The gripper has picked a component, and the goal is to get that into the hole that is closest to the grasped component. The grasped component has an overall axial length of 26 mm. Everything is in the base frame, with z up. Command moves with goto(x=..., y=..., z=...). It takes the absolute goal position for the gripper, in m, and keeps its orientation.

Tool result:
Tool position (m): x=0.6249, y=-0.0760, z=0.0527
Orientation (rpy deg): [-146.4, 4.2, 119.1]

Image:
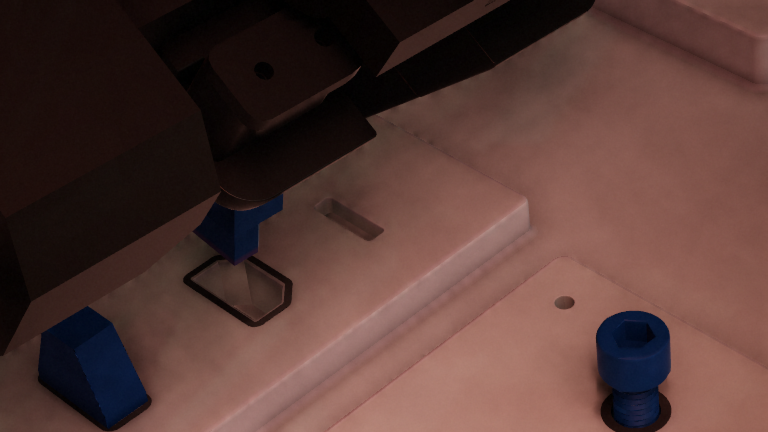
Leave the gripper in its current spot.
goto(x=0.6249, y=-0.0760, z=0.0527)
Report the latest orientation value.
[-146.4, 4.2, 119.1]
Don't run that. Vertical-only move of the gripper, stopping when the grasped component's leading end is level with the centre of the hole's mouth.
goto(x=0.6249, y=-0.0760, z=0.0436)
